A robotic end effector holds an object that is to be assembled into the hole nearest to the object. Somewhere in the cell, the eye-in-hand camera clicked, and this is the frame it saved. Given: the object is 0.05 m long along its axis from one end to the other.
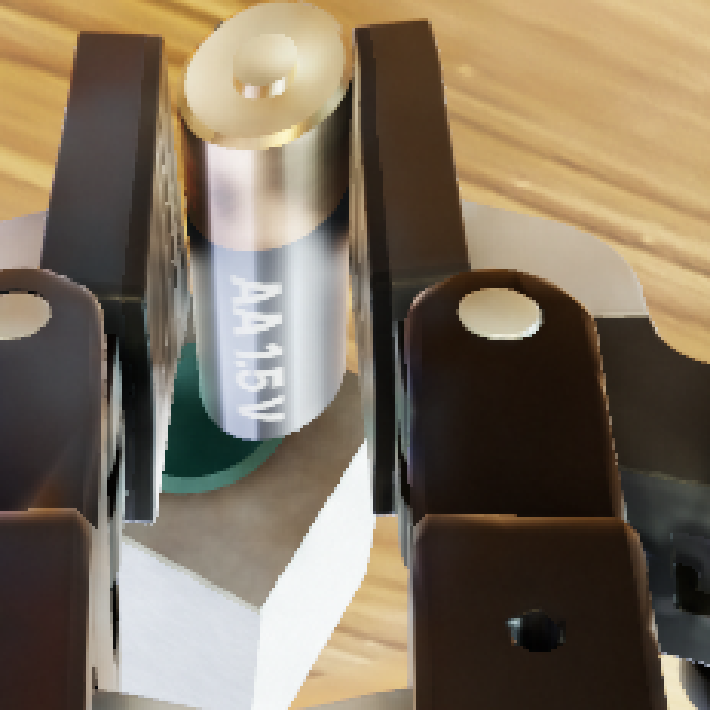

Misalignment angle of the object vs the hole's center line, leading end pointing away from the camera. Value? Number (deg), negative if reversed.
4.2
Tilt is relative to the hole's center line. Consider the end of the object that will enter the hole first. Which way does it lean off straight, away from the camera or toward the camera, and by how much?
Away from the camera, 4.2°
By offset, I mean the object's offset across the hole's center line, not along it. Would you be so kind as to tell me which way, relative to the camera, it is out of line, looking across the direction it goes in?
Toward the camera
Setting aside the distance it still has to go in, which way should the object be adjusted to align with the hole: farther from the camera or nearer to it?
Farther
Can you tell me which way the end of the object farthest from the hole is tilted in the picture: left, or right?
Left
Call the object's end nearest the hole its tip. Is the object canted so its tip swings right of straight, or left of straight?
Right
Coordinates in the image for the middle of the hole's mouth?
[203, 414]
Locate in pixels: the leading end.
[272, 380]
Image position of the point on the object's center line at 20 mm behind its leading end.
[269, 268]
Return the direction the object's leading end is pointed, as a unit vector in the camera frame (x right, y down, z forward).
[0.03, 0.64, 0.77]
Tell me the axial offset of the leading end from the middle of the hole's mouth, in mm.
10.0 mm
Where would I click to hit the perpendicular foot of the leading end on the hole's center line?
[206, 358]
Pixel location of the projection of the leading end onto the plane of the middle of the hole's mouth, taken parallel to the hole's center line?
[266, 436]
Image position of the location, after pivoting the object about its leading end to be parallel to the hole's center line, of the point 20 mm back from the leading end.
[284, 255]
